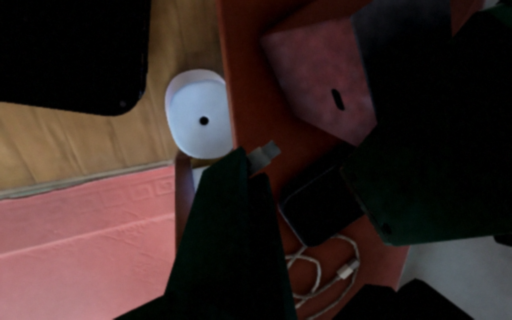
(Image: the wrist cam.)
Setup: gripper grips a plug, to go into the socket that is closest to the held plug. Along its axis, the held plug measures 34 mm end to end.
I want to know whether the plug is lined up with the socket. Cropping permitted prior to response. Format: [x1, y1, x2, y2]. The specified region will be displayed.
[240, 50, 370, 180]
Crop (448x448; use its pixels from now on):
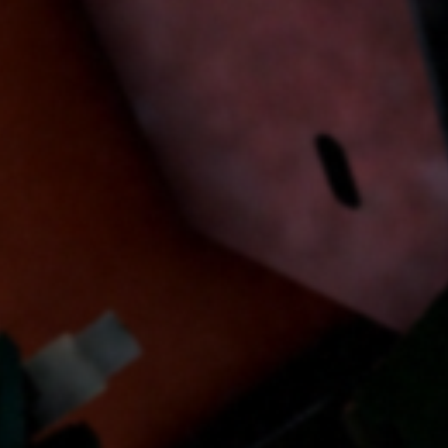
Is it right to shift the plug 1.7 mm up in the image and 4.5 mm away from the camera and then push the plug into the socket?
Not yet. That move goes the wrong way. Tilt the plug's tail end 13 deg toward the camera, pivoting on its leading end. Move the plug 1.7 mm up in the image and 4.5 mm toward the camera. Then push it straight in.
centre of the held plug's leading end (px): (127, 331)
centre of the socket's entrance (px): (337, 172)
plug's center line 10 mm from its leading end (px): (70, 371)
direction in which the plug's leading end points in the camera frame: [0.80, -0.56, -0.19]
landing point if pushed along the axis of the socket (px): (331, 190)
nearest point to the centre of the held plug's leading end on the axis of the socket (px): (124, 318)
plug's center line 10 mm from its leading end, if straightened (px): (69, 371)
